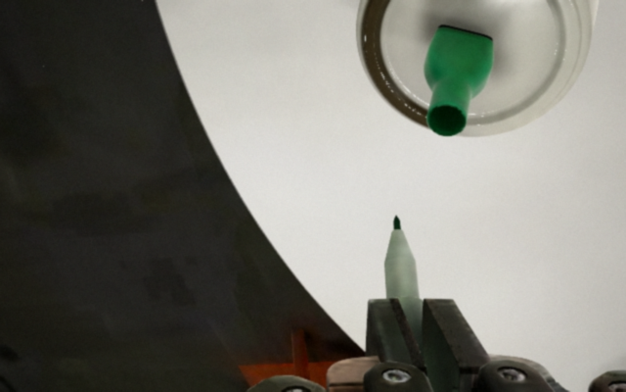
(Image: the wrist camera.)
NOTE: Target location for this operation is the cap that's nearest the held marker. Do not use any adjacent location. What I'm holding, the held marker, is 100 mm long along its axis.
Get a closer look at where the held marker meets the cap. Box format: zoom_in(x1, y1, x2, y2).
zoom_in(260, 20, 540, 300)
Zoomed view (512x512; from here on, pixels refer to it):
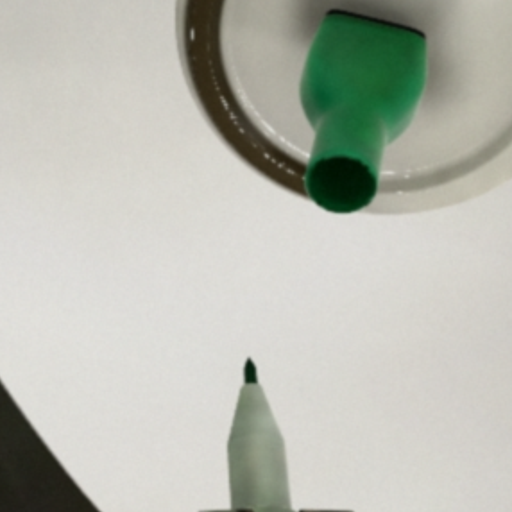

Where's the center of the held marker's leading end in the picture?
(248, 355)

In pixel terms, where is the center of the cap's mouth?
(340, 184)

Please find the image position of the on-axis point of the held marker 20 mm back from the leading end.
(259, 484)

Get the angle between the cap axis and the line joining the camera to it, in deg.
33°

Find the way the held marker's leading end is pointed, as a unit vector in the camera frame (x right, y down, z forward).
[-0.02, -0.89, 0.45]

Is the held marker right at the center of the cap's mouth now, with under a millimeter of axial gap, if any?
no

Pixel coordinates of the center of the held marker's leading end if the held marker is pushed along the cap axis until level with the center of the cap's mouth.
(267, 283)

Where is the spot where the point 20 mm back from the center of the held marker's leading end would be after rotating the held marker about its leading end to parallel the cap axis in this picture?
(224, 448)

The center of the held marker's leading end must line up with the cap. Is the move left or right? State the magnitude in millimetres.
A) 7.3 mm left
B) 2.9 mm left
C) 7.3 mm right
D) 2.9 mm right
C

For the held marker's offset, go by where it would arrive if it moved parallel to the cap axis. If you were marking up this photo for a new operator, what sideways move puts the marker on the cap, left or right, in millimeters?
Right, 7.3 mm

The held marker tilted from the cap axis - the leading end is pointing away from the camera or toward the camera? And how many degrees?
toward, 24°

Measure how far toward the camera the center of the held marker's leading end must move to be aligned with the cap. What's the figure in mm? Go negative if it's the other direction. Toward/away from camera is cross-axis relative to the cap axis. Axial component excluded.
20.9

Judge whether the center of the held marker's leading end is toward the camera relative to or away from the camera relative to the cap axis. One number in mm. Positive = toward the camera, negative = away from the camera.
-20.9

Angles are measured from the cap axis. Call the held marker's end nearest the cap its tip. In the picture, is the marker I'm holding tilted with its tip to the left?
Yes

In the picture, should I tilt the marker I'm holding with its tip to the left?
No

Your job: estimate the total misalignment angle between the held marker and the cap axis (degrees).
29°
